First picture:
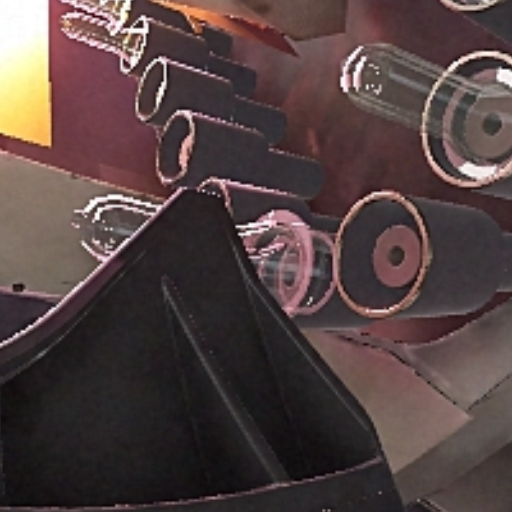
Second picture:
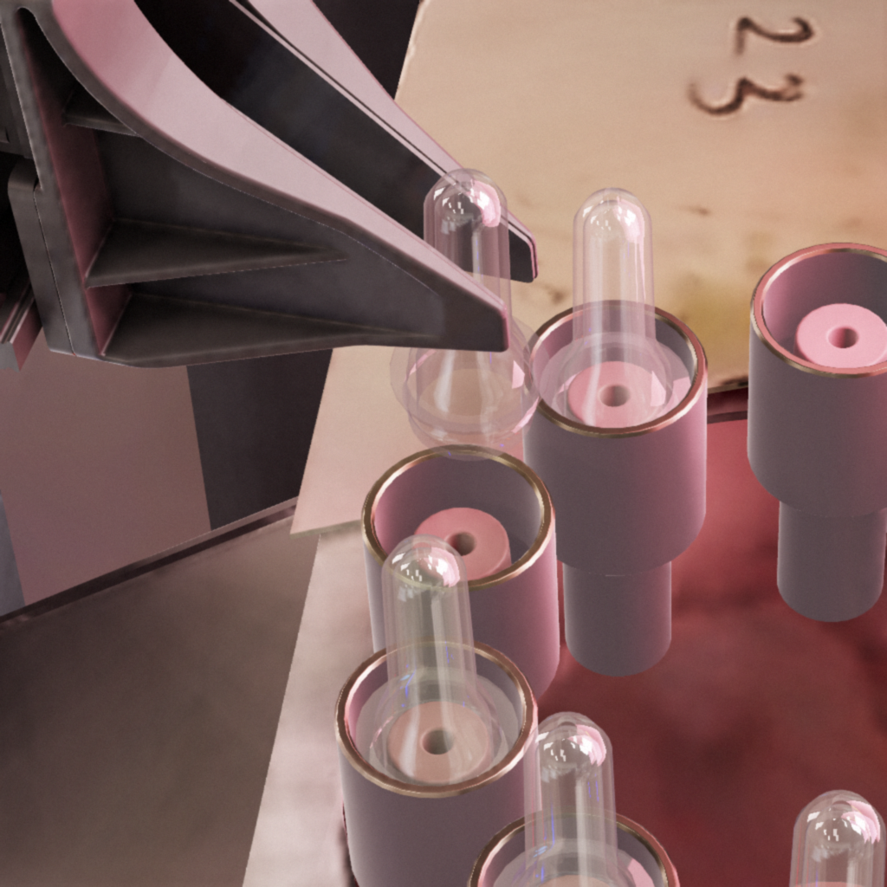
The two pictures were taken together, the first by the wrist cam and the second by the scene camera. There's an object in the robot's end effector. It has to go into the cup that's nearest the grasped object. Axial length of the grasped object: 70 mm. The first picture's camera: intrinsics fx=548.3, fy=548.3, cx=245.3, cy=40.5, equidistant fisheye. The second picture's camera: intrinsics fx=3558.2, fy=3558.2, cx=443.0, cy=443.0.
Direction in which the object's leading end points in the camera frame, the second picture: [0.02, 0.61, 0.79]
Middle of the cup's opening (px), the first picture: (377, 254)
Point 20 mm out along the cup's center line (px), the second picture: (452, 448)

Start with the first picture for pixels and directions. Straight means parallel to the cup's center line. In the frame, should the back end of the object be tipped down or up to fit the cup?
down

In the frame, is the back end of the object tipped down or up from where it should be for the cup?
up
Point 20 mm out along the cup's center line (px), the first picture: (328, 250)
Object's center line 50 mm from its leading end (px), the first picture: (151, 239)
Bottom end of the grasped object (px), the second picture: (470, 410)

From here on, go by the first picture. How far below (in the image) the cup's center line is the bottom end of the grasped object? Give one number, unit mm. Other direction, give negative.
6.8

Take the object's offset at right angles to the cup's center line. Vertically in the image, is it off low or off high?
Low
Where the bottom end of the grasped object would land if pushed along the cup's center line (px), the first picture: (352, 275)
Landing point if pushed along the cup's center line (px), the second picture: (474, 472)

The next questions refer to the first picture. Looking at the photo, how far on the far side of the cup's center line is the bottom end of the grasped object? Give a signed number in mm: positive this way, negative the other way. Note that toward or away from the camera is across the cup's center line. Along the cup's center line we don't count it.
9.5

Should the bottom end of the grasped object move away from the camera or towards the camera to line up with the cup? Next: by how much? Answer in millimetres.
Towards, 9.5 mm
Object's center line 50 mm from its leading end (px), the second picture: (466, 246)

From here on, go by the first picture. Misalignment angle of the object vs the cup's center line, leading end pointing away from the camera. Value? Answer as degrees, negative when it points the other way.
1.2

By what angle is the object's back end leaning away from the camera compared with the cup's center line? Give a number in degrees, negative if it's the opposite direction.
-1.2
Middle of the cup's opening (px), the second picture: (457, 514)
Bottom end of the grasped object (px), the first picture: (306, 272)

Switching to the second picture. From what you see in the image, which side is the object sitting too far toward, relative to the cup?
The right

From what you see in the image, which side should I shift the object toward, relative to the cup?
The left
